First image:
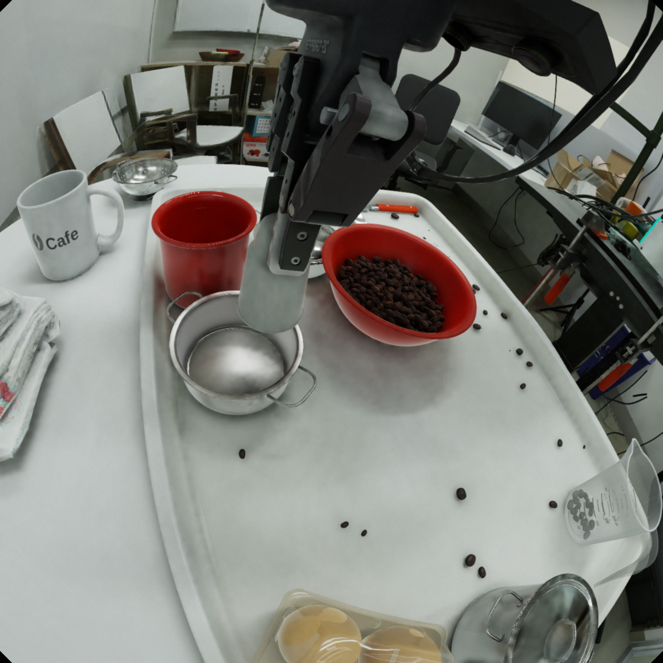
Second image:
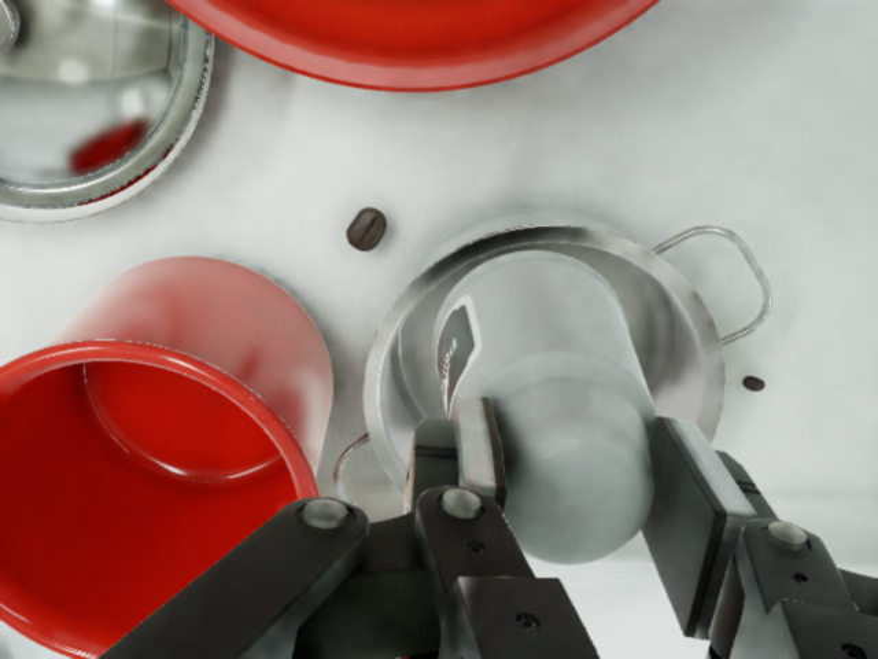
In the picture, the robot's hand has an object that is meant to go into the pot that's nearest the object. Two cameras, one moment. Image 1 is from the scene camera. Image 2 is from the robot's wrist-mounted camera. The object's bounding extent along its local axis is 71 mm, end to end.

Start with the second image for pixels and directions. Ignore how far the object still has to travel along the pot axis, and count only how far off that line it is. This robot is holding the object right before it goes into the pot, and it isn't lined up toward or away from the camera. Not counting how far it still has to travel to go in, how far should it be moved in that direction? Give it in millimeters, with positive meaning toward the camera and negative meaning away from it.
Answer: -26.5 mm
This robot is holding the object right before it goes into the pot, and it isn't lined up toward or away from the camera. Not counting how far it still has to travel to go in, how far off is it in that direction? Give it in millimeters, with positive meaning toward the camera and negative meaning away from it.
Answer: +26.5 mm
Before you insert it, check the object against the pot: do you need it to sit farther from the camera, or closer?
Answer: Farther
